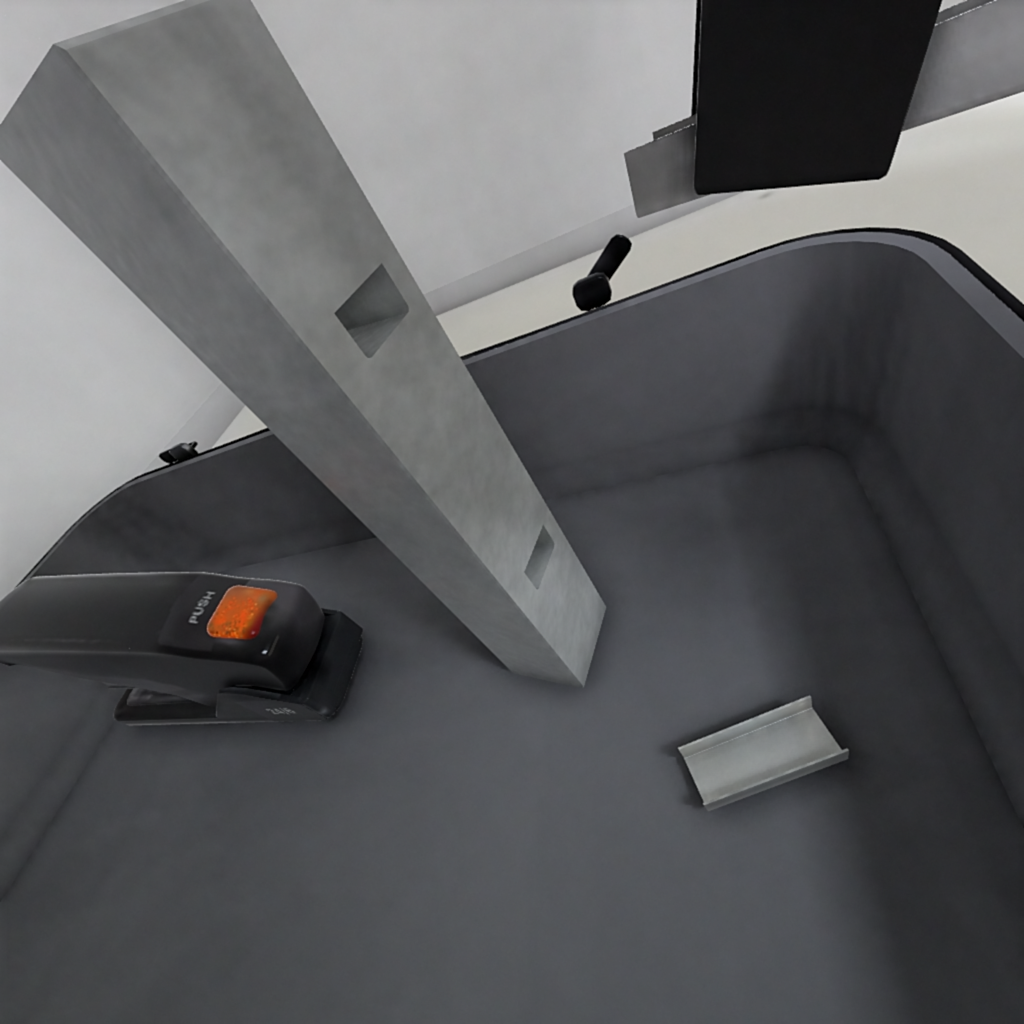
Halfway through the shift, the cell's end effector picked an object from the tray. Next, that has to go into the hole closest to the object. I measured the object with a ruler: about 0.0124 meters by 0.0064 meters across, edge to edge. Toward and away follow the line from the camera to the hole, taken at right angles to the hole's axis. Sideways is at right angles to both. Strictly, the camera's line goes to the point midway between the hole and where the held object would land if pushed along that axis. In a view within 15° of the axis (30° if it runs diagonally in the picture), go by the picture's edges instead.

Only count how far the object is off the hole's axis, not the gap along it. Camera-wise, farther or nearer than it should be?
Farther
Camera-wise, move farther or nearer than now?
Nearer
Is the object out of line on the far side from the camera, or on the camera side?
On the far side from the camera, 5 mm.
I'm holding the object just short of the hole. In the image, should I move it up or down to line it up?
down
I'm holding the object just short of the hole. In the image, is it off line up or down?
up
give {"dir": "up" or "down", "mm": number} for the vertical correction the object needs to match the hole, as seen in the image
{"dir": "down", "mm": 5}
